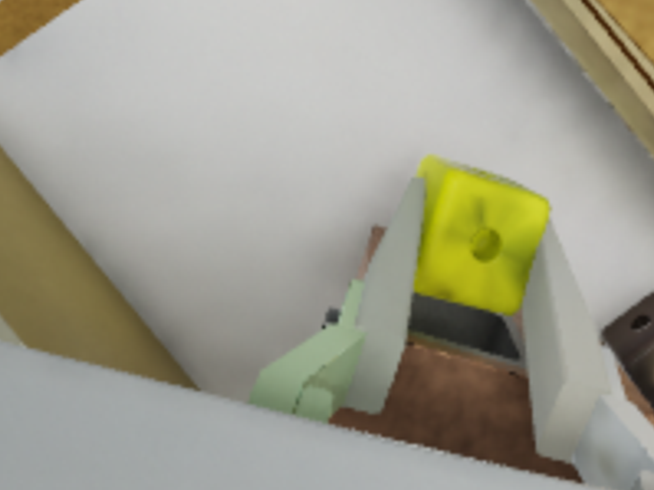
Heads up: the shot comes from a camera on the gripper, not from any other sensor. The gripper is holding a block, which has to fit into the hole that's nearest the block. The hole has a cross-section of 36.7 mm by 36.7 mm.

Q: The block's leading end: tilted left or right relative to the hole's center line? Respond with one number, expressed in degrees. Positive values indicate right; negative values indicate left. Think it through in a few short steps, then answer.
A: Leading end at [449, 286]
30 mm back along its center line: [481, 189]
If it were straight, that would be at [480, 189]
The difference has a component of 1.0 px right
At about 3.21 px/mm, that's 1.0 / 3.21 = 0.3 mm
Its rear end leans asin(0.3 / 30) = 1° that way, so its leading end points left
Final answer: -1
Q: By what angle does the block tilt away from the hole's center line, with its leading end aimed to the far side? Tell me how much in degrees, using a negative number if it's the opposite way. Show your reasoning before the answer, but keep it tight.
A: If it were straight, the block would be seen about 75° from end-on
It's seen about 77° from end-on
Its rear end leans 77 - 75 = 2° to the far side, so its leading end points to the near side
Final answer: -2
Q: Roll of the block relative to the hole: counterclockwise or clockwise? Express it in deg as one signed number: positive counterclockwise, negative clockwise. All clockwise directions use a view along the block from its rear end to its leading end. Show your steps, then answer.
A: Across its leading end, its midline runs from [397, 273] to [498, 298]
Matched to the hole, that would run from [396, 269] to [500, 302]
So it's rolled about 12° counterclockwise
Final answer: 12
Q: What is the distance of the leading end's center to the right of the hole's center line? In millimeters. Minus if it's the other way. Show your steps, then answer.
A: Leading end at [449, 286], hole at [455, 320]
Gap along the axis ≈ 9.7 mm
Pushed straight in, it lands at [438, 319]
Its miss has a component of 16.6 px left
Scale that way ≈ 3.3 px/mm
Offset = 16.6 / 3.3 = 5.0 mm
Final answer: -5.0
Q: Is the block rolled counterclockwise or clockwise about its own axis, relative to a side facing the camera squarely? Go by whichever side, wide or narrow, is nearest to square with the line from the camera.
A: counterclockwise
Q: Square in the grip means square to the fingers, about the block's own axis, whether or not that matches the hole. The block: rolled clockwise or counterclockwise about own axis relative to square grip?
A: counterclockwise
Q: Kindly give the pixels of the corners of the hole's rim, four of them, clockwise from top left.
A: [398, 284], [501, 315], [523, 362], [399, 326]
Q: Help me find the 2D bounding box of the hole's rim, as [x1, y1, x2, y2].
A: [398, 284, 523, 362]
